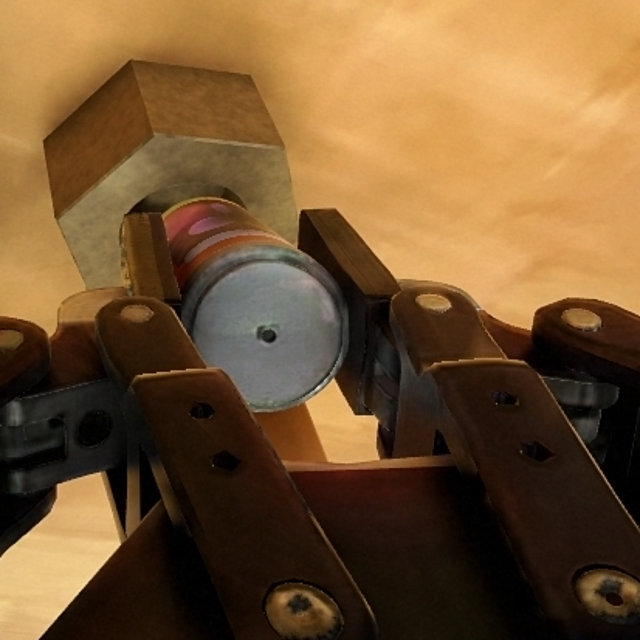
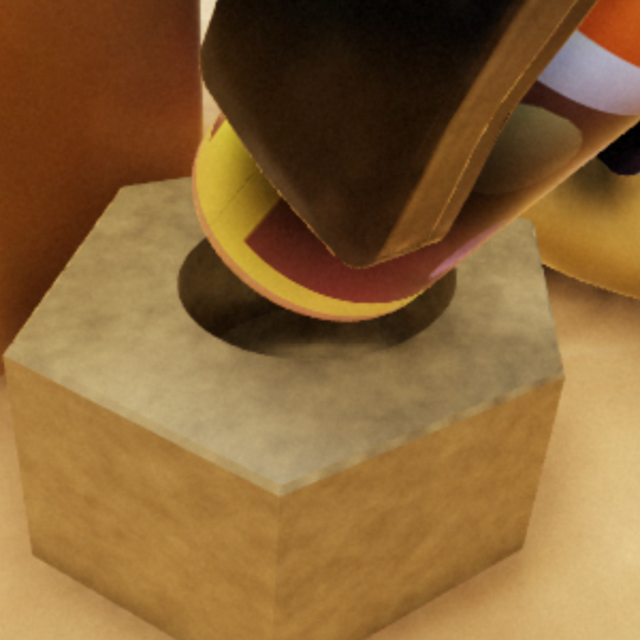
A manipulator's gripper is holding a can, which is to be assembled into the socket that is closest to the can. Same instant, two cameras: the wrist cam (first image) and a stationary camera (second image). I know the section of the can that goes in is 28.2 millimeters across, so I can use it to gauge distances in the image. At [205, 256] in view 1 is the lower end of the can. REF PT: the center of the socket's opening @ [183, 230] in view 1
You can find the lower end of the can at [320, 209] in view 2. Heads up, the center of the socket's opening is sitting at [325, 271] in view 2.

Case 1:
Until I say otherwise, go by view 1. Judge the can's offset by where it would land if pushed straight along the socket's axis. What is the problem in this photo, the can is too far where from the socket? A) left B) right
B
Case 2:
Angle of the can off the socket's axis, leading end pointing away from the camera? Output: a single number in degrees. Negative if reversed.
34
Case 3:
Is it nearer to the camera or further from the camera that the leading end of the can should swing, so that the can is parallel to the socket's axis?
Nearer
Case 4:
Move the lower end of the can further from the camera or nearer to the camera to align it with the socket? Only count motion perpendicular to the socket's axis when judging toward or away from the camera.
Further
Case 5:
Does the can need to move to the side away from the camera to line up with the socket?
Yes
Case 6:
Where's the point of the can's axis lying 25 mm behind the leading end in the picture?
[224, 286]
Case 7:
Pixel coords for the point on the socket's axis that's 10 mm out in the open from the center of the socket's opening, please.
[193, 261]
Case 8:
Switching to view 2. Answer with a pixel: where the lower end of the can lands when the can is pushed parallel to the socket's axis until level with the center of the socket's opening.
[315, 285]
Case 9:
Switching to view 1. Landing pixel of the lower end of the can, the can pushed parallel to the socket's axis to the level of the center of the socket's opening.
[195, 224]
